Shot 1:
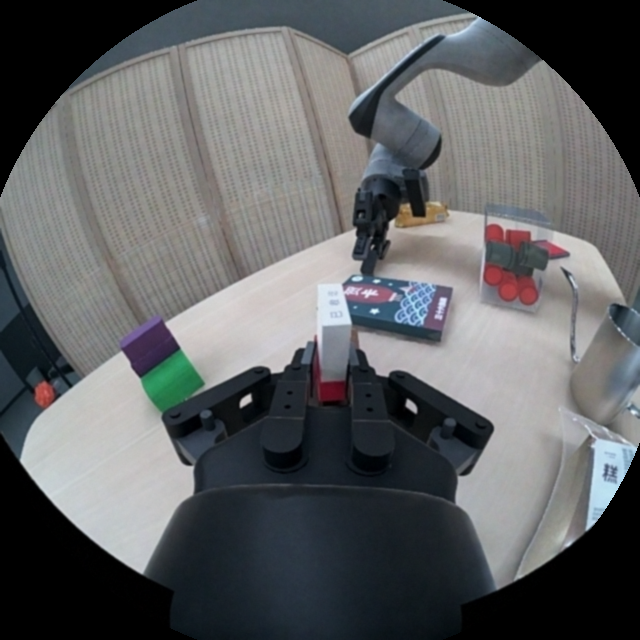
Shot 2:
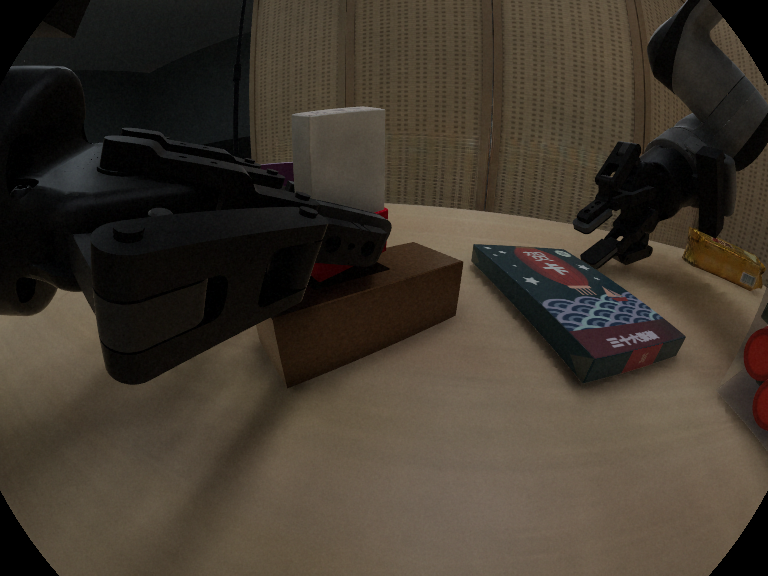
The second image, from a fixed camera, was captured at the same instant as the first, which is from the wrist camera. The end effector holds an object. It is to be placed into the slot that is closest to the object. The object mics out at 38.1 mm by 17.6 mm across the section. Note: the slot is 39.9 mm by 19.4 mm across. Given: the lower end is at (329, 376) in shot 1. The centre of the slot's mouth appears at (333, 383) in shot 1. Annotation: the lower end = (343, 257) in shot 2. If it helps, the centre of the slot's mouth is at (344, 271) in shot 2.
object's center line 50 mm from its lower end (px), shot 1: (332, 324)
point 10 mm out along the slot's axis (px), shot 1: (330, 374)
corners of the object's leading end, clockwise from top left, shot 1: (315, 356), (339, 354), (346, 399), (319, 401)
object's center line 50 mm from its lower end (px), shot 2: (340, 148)
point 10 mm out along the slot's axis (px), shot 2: (343, 251)
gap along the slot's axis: 0.69 cm
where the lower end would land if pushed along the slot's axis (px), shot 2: (344, 270)
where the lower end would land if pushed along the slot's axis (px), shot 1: (331, 382)
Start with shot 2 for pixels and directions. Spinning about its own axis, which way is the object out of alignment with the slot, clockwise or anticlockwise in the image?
It's out anticlockwise.
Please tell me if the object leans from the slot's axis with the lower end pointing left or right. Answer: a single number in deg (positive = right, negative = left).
0.8
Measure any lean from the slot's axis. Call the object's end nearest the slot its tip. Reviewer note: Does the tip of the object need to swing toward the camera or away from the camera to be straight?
The tip needs to swing 13.7° toward the camera.
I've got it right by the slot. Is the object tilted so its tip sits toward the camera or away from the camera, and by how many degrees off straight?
Tip away from the camera, 13.7°
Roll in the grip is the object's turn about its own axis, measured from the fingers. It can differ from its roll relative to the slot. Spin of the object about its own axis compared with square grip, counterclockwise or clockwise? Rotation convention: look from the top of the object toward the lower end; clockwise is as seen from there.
counterclockwise
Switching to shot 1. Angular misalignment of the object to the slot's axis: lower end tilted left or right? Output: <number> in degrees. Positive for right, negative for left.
-9.7
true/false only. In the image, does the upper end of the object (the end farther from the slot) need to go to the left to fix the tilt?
true
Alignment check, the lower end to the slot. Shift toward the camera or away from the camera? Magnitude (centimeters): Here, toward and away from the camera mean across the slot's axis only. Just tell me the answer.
toward, 0.06 cm
